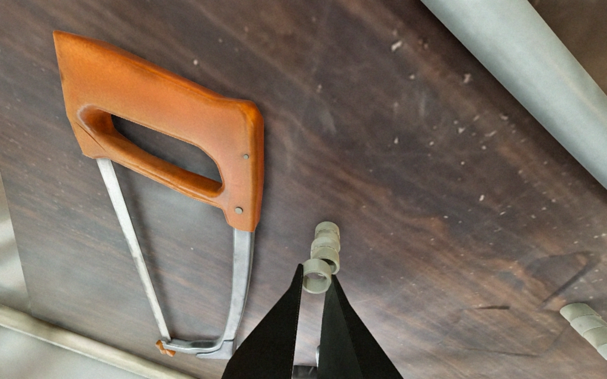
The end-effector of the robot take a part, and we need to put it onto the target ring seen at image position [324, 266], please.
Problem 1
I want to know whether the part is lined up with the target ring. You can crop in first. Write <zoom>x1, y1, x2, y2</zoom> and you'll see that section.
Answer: <zoom>270, 230, 370, 330</zoom>
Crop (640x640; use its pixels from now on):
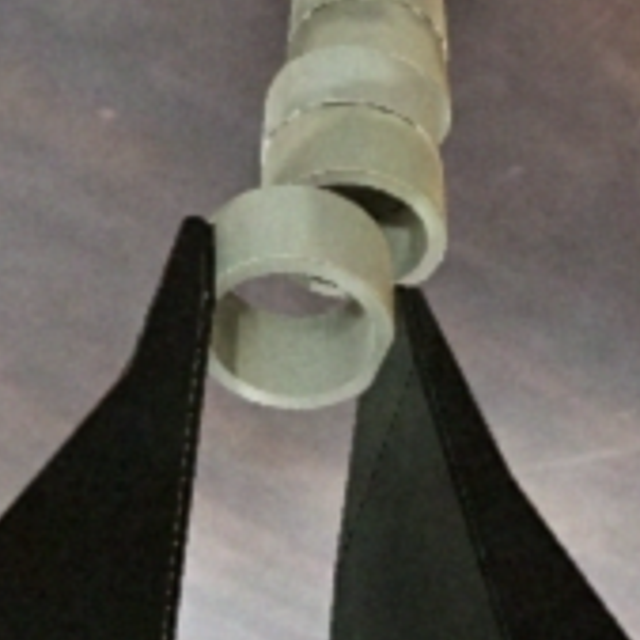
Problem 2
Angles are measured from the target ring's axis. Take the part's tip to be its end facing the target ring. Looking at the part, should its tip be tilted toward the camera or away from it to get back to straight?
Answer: toward
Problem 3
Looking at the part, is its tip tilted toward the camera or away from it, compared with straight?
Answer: away
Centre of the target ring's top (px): [351, 238]
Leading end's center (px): [293, 258]
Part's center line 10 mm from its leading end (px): [291, 333]
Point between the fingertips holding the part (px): [267, 361]
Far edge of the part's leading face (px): [292, 330]
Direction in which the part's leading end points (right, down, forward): [0.09, -0.38, 0.92]
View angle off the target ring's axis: 50°
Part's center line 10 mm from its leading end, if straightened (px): [288, 340]
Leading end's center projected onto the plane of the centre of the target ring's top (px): [295, 233]
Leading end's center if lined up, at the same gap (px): [351, 263]
